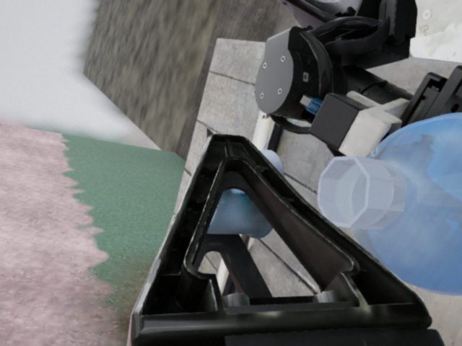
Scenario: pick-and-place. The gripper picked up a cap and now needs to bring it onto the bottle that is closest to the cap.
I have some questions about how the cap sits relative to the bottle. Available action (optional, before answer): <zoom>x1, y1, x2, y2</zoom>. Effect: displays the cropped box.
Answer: <zoom>170, 106, 410, 346</zoom>
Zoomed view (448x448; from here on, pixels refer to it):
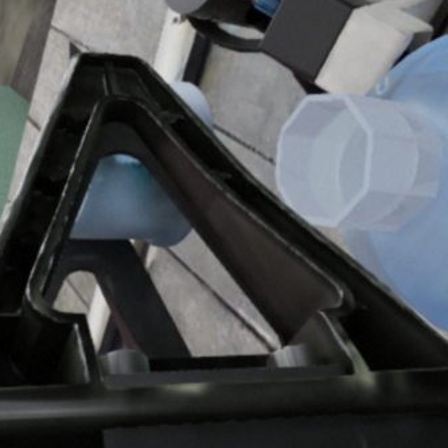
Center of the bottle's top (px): (320, 158)
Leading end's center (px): (171, 164)
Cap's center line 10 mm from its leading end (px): (125, 158)
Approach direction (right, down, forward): [0.87, 0.13, 0.48]
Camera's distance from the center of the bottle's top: 16.1 cm
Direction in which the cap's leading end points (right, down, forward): [0.93, 0.13, 0.36]
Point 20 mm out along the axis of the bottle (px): (242, 146)
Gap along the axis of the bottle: 27 mm
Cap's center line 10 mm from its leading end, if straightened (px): (128, 158)
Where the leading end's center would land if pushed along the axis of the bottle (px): (277, 177)
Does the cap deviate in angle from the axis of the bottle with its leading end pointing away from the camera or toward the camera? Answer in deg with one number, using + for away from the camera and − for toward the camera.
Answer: -8
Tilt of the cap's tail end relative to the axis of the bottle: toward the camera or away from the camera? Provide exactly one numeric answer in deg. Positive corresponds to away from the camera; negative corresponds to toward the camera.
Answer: 8
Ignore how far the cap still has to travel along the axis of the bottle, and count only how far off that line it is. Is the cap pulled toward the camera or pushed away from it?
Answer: pushed
